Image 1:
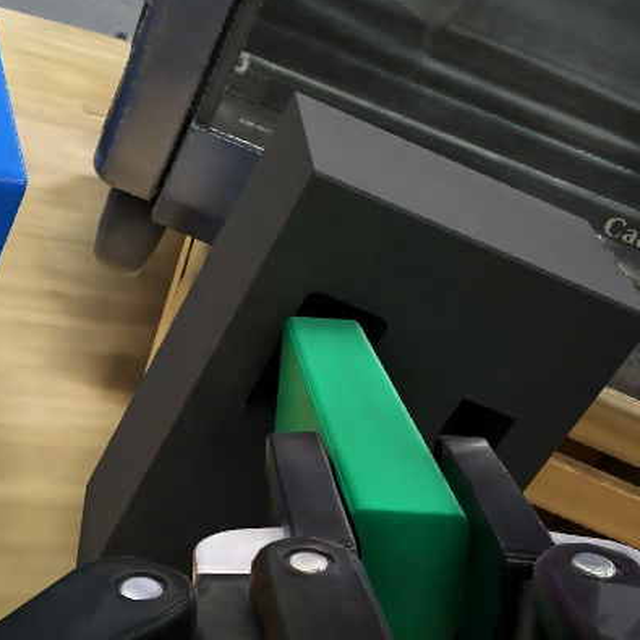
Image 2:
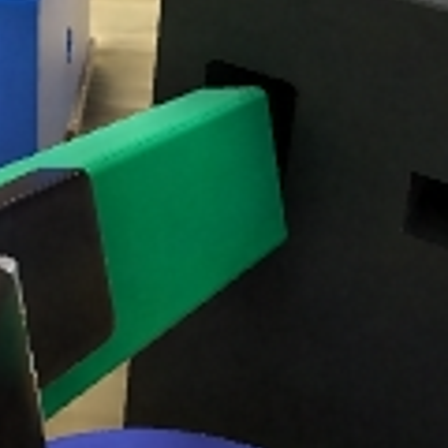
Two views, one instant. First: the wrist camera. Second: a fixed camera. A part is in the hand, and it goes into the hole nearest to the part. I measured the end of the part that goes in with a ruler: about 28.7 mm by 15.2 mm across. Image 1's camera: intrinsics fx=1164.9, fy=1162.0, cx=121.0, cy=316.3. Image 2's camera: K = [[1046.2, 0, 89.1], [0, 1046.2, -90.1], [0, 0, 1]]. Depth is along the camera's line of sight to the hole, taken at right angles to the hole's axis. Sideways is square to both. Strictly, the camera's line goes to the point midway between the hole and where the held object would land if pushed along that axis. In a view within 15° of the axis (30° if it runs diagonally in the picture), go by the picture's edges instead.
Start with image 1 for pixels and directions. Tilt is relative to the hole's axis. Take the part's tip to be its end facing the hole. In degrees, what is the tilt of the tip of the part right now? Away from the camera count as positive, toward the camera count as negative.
+13°

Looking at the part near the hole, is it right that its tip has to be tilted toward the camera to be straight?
Yes

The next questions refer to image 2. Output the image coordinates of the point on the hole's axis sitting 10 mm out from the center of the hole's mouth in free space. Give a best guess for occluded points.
(221, 169)

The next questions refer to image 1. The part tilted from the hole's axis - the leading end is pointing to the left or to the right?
left

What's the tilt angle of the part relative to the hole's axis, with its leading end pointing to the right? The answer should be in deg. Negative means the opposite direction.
-3

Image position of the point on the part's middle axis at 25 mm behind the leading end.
(332, 430)

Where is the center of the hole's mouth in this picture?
(313, 366)

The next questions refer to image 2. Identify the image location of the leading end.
(240, 164)

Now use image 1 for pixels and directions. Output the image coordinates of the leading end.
(316, 386)

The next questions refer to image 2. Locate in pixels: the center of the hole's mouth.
(242, 144)

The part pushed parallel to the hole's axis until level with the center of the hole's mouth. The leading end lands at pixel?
(247, 155)

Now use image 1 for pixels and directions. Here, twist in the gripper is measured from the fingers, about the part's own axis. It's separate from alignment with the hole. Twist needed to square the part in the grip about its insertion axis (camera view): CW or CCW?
CCW

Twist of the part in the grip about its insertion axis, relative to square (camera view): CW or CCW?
CW

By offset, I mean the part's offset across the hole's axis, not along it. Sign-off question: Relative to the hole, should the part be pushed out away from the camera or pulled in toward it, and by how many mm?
In toward the camera, 2.4 mm

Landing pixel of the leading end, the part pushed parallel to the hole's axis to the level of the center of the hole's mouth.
(314, 376)

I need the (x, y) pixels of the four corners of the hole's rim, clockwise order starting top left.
(311, 288), (391, 322), (316, 439), (239, 409)

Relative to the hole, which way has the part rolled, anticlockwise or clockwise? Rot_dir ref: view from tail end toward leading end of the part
anticlockwise

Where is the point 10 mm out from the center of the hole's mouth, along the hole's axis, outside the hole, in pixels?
(318, 393)

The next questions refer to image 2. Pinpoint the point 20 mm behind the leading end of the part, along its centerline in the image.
(188, 193)

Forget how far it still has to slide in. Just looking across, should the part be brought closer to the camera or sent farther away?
closer

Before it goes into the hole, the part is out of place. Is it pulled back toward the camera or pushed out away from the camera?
Pushed out

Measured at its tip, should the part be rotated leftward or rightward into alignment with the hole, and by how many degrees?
Leftward, 10°

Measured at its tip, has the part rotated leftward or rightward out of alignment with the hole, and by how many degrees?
Rightward, 10°
